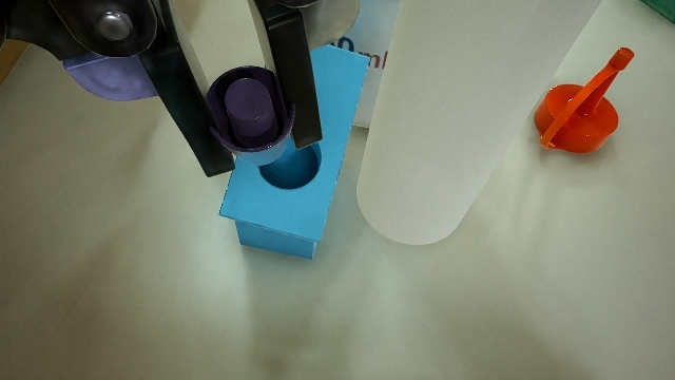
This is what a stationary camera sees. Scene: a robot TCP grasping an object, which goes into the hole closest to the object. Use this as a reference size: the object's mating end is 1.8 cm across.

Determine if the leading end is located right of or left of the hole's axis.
Left

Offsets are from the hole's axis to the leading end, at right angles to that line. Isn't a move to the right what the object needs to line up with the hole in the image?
Yes

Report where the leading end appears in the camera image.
(258, 136)

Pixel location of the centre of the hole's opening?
(288, 156)

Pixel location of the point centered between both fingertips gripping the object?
(258, 131)

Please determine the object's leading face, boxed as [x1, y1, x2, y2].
[228, 108, 288, 166]

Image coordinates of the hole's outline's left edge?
(255, 156)

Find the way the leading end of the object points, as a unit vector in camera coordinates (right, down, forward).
[-0.10, 0.14, 0.98]

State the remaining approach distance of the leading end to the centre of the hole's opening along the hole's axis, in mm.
Hard to tell from nearly end-on: roughly 25 to 40 mm. A side view would settle it.

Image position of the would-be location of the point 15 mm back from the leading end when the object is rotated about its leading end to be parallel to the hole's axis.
(253, 121)

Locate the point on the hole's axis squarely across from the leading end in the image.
(288, 137)

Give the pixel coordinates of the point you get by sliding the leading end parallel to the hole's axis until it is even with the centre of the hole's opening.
(265, 156)

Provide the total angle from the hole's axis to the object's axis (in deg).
2
